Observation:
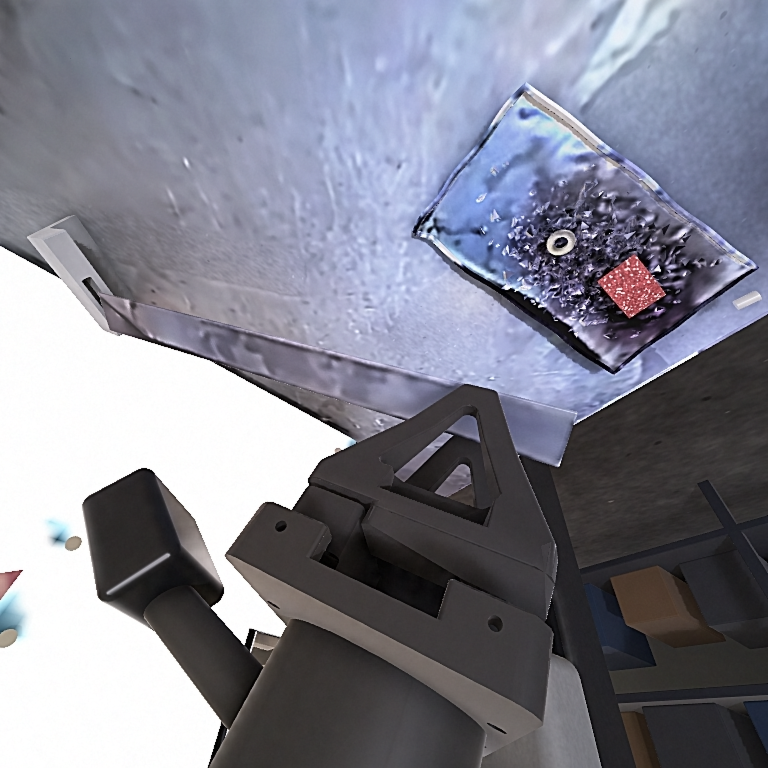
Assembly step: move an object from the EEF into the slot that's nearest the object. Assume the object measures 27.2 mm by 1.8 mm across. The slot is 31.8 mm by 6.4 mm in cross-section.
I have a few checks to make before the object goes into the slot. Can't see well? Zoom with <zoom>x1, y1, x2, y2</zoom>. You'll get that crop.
<zoom>40, 220, 220, 400</zoom>
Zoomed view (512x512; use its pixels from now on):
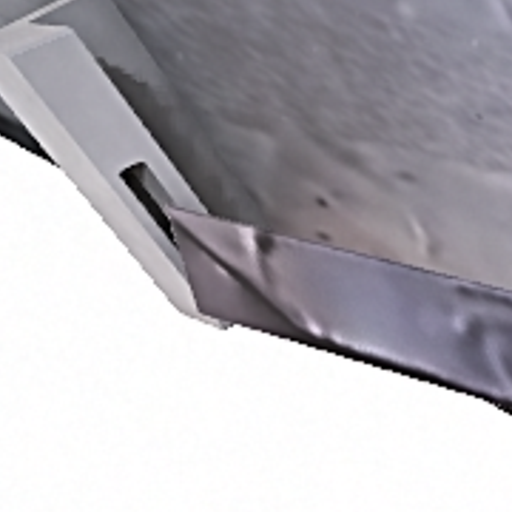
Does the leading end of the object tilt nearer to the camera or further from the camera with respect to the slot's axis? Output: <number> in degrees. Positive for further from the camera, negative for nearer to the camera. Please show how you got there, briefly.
If it were straight, the object would be seen about 22° from end-on
It's seen about 31° from end-on
Its rear end leans 31 - 22 = 9° further from the camera, so its leading end points nearer to the camera
Answer: -9
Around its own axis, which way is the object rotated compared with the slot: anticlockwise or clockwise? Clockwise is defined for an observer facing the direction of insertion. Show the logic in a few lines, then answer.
Across its leading end, its midline runs from (168, 207) to (200, 311)
Matched to the slot, that would run from (150, 214) to (216, 304)
So it's rolled about 19° clockwise
Answer: clockwise
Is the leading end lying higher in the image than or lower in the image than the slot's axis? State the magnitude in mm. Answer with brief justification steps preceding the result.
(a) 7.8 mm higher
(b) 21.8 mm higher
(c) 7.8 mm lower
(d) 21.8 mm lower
Leading end at (184, 260), slot at (174, 224)
Gap along the axis ≈ 10.2 mm
Pushed straight in, it lands at (166, 254)
Its miss has a component of 31.1 px toward the bottom of the picture
Scale that way ≈ 4.0 px/mm
Offset = 31.1 / 4.0 = 7.8 mm
Answer: c
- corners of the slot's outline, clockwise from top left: (116, 172), (143, 159), (228, 271), (204, 285)
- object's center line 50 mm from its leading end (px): (321, 298)
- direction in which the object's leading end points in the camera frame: [-0.90, -0.24, 0.37]
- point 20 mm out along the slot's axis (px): (211, 235)
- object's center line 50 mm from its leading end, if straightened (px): (285, 294)
